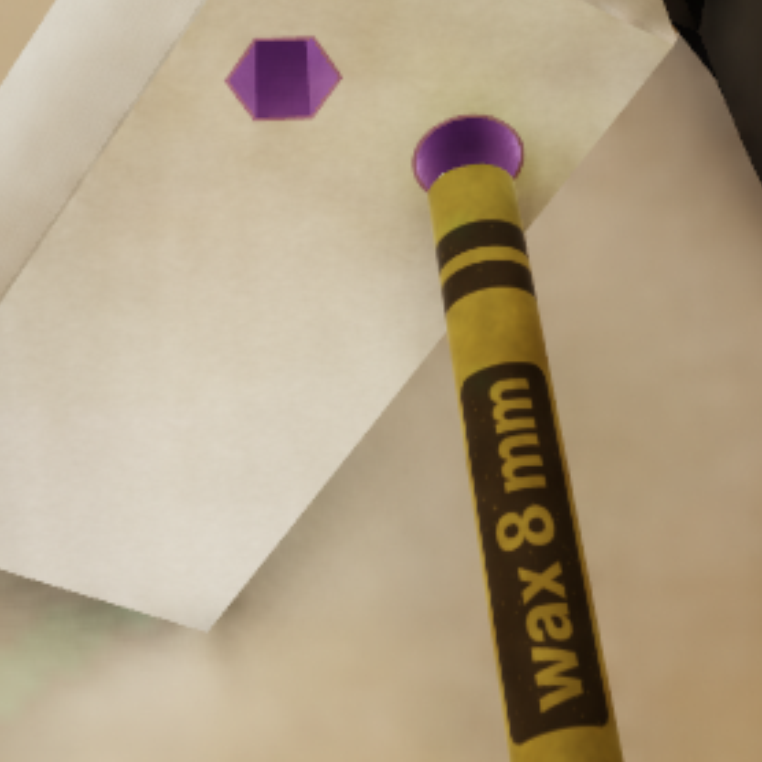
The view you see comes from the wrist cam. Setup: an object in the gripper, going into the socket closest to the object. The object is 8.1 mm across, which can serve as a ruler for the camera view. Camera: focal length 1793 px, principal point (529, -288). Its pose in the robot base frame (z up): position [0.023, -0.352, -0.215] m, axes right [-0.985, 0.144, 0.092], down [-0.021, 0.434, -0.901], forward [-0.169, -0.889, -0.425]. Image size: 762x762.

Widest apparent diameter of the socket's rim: 105 px
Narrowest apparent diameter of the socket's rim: 81 px
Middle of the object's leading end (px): (470, 187)
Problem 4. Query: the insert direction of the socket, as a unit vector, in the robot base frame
[0.00, -1.00, 0.00]
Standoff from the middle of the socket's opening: 0.0039 m
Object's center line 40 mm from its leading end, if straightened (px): (534, 559)
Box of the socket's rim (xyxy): [416, 117, 519, 200]
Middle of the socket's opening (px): (468, 159)
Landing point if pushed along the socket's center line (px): (466, 160)
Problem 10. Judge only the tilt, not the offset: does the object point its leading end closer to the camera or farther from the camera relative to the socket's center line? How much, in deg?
Closer, 15°
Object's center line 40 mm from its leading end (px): (545, 638)
